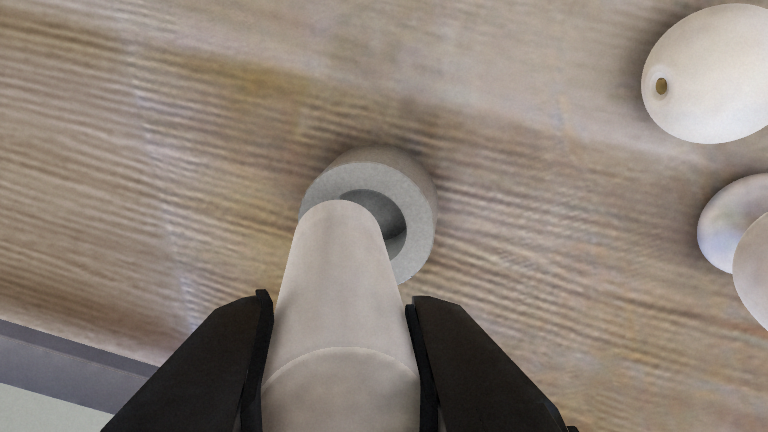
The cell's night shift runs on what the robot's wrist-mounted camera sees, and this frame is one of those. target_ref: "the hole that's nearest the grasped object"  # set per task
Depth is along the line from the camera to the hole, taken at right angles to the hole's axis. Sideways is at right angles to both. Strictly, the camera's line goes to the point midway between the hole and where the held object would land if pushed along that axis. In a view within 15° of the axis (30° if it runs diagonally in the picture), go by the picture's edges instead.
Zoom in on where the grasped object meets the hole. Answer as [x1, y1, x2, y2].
[60, 12, 480, 432]
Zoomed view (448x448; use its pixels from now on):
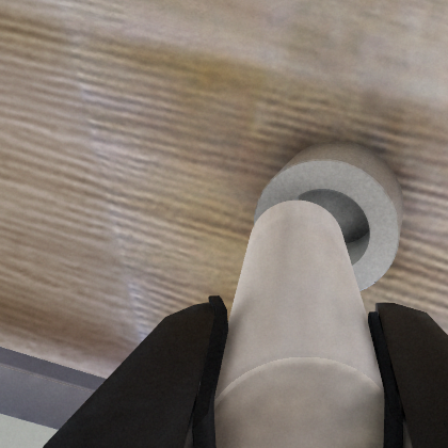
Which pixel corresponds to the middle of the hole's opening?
(325, 231)
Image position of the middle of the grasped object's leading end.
(296, 245)
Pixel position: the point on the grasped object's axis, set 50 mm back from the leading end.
(297, 318)
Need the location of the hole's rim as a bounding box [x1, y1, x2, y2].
[281, 188, 369, 272]
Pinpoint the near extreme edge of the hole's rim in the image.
(345, 194)
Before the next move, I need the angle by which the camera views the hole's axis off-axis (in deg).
25°
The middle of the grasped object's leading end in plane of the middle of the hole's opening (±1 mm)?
No
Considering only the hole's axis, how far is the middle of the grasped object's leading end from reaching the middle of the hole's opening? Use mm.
18.8 mm
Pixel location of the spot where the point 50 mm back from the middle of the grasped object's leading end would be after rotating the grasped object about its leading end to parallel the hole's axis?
(244, 332)
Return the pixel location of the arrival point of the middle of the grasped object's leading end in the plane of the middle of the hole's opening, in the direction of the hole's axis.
(309, 224)
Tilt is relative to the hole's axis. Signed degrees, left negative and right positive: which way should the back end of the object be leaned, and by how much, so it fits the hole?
-10°
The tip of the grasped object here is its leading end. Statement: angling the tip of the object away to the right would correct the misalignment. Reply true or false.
true
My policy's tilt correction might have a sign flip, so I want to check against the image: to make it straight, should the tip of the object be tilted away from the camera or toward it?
The tip should be tilted toward the camera.
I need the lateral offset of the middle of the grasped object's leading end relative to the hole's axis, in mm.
6.1 mm
